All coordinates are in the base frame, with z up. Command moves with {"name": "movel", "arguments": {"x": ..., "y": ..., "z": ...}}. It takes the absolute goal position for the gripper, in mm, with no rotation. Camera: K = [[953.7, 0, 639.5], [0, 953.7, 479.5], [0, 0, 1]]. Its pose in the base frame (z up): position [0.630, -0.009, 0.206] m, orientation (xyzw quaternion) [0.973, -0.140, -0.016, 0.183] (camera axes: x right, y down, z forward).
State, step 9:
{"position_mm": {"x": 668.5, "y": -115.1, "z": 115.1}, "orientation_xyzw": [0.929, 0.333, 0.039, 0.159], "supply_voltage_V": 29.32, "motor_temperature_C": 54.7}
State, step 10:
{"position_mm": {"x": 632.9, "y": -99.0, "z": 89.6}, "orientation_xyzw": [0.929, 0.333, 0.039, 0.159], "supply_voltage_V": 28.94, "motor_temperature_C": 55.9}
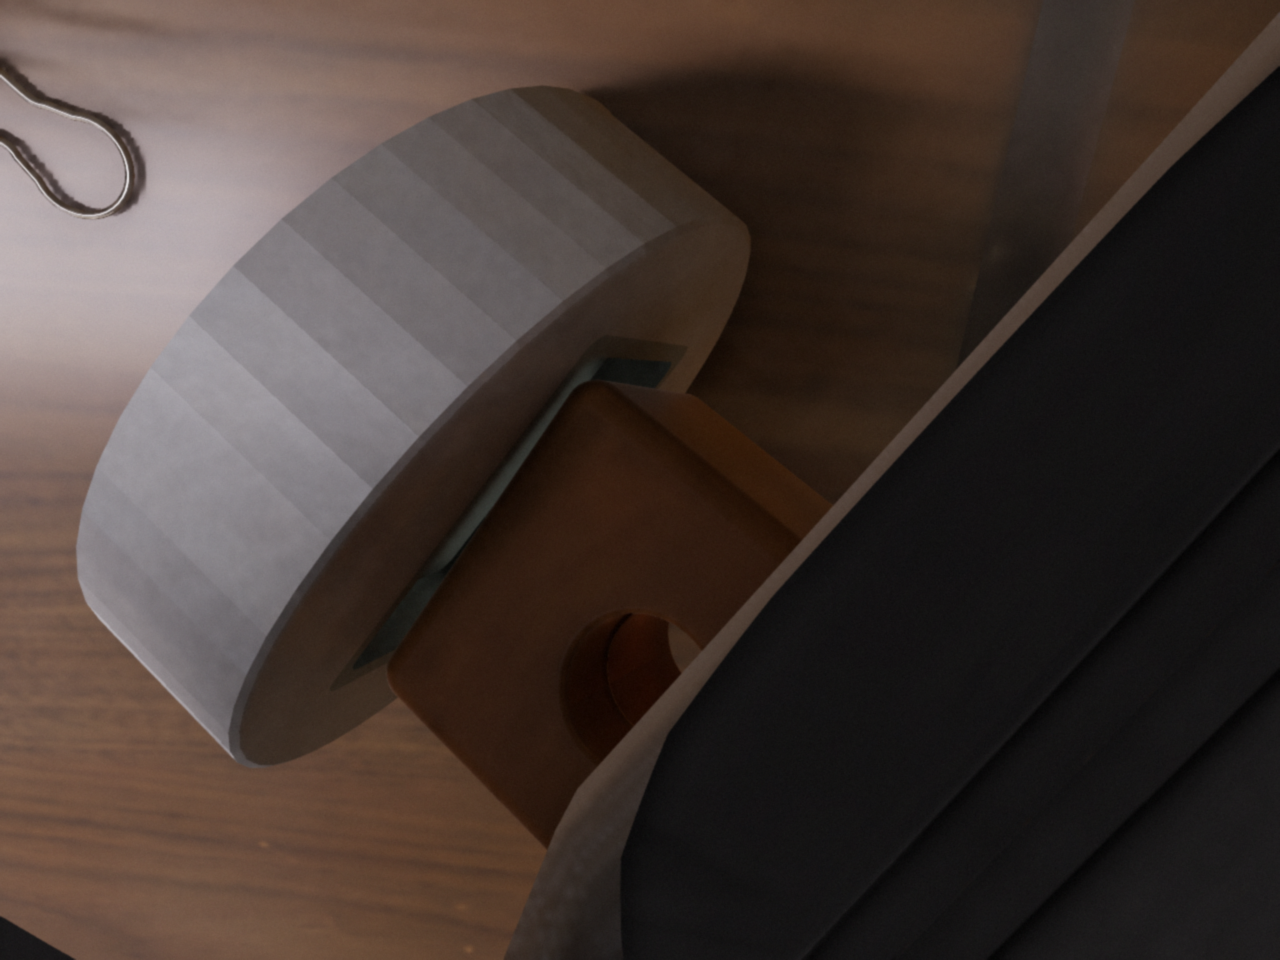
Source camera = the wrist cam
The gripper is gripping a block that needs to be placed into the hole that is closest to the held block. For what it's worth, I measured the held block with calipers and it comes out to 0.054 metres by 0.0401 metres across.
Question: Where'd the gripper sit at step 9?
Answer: {"x": 668.5, "y": -115.1, "z": 115.1}
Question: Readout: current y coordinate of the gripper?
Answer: -99.0
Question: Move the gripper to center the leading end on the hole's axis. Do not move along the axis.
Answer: {"name": "movel", "arguments": {"x": 632.7, "y": -101.4, "z": 85.4}}
